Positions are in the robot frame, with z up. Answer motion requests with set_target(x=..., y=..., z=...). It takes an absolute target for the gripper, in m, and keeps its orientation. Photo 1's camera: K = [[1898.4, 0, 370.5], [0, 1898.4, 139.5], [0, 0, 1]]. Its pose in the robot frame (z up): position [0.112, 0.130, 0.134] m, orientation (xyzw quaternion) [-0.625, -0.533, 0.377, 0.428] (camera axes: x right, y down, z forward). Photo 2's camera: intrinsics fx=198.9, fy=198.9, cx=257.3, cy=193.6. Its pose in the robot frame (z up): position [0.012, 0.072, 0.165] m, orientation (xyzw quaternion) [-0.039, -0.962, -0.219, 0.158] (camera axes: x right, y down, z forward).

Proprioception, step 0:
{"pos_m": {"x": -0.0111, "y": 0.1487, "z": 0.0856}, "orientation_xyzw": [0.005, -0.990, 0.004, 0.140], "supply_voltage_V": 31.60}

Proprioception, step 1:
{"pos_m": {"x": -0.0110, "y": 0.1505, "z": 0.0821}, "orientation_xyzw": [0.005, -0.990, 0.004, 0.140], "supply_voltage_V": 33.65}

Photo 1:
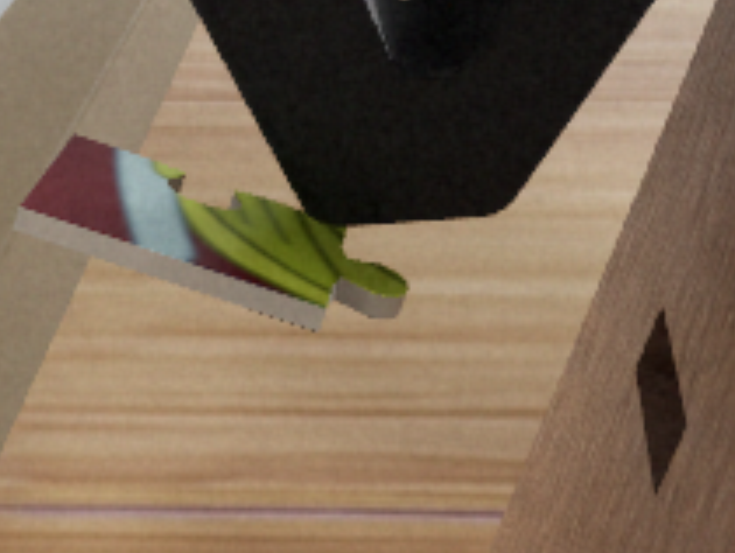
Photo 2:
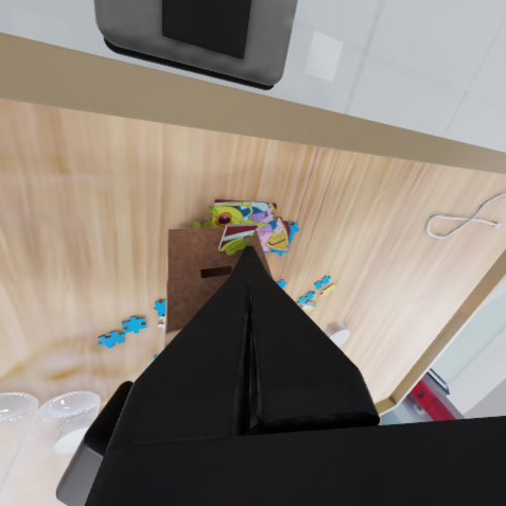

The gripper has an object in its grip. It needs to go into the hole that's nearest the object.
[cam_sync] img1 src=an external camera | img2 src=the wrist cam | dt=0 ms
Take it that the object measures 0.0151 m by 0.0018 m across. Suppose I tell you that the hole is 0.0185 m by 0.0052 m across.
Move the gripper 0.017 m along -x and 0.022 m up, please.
set_target(x=-0.0280, y=0.1505, z=0.1041)
